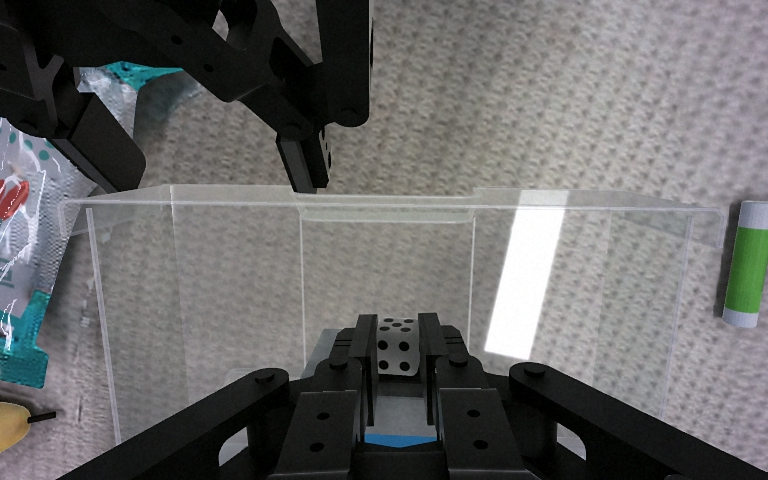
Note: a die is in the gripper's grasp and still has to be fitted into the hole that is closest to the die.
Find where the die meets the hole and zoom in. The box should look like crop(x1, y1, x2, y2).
crop(340, 290, 470, 420)
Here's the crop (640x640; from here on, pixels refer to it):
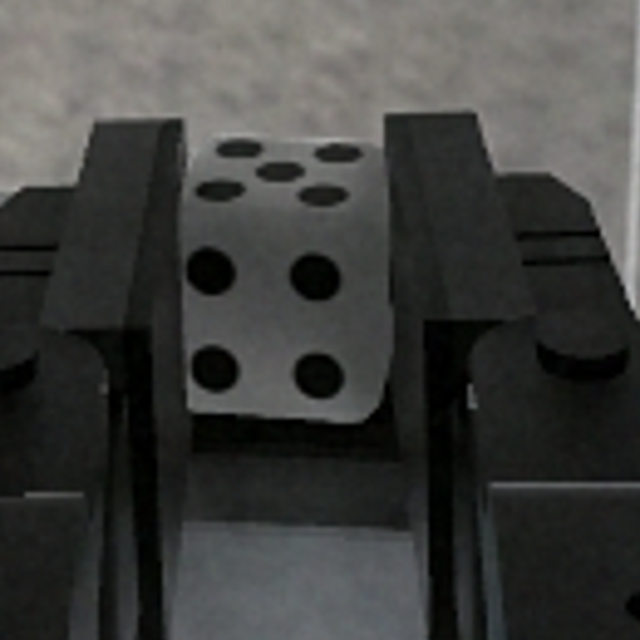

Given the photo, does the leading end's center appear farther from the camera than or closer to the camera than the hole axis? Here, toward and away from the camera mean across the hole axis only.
Closer

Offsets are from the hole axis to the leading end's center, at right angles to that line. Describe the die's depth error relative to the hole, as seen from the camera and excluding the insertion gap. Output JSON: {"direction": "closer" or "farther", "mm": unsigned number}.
{"direction": "closer", "mm": 7.7}

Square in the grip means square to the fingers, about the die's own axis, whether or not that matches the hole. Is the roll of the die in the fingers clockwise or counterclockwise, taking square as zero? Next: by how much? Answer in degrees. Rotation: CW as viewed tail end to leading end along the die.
Clockwise, 9.9 degrees

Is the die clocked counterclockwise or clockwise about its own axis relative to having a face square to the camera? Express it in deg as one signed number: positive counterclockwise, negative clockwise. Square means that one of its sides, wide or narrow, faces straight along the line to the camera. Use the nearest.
-10.6

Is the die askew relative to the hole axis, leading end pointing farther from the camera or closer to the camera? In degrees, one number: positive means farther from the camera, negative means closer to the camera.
0.9

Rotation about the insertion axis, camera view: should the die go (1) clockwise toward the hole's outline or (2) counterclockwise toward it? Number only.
2
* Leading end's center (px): (286, 371)
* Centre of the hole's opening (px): (308, 376)
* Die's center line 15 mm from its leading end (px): (280, 182)
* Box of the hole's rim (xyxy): [167, 311, 449, 451]
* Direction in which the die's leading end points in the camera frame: [0.04, 0.98, 0.21]
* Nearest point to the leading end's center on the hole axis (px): (310, 324)
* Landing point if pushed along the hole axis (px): (285, 426)
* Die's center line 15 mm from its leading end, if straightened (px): (291, 180)
